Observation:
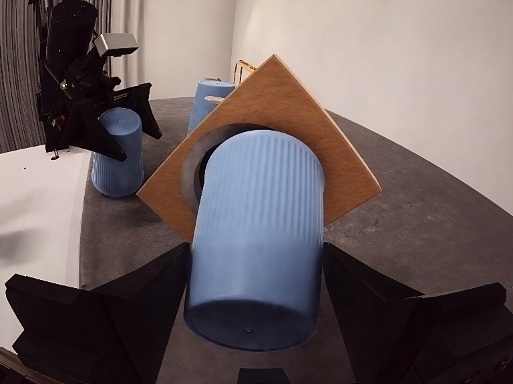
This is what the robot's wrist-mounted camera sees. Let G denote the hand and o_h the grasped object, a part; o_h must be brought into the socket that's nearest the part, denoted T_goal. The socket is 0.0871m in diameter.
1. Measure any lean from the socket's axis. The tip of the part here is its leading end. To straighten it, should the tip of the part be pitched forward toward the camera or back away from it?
The tip should be pitched back away from the camera.

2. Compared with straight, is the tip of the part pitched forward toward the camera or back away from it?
The tip is pitched forward toward the camera.

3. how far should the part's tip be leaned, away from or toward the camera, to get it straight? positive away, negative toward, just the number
+3.9°

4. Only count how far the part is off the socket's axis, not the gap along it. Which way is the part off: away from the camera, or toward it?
toward

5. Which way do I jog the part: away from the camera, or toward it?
away

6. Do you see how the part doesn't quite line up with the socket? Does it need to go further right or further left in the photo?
It needs to go further left.

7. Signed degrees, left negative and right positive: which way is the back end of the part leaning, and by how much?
+5.9°

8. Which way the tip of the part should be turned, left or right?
It should be turned to the right.

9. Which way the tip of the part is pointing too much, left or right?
It points too much to the left.
